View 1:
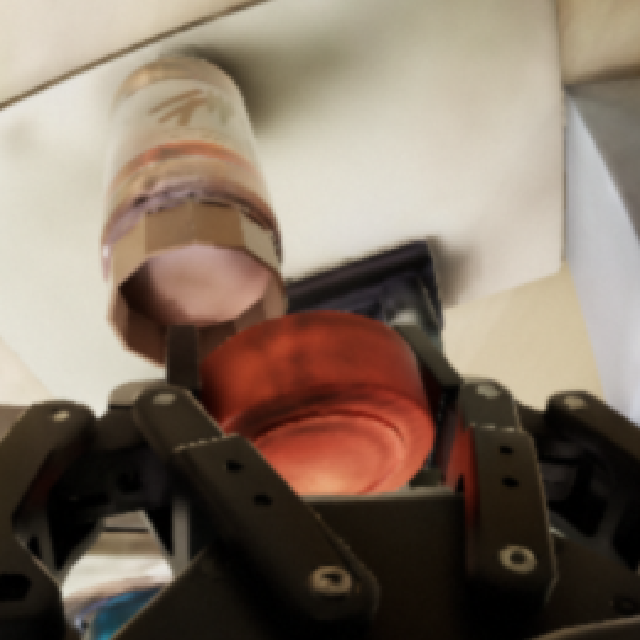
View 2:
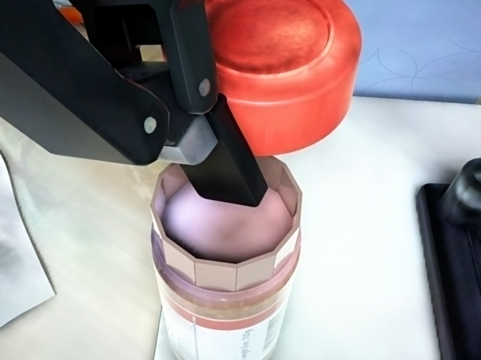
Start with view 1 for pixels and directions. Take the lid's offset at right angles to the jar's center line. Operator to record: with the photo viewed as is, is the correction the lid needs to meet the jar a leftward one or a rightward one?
Leftward
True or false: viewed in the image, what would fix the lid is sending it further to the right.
False
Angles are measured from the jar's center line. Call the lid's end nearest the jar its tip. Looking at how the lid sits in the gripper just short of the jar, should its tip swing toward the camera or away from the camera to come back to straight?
Its tip should swing 2° toward the camera.
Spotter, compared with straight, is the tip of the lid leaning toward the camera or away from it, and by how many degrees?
Away from the camera, 2°
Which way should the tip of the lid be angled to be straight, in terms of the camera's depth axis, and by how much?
Toward the camera, 2°
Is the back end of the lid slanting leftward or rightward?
It slants leftward.
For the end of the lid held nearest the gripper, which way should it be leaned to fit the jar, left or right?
right
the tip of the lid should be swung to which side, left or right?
left
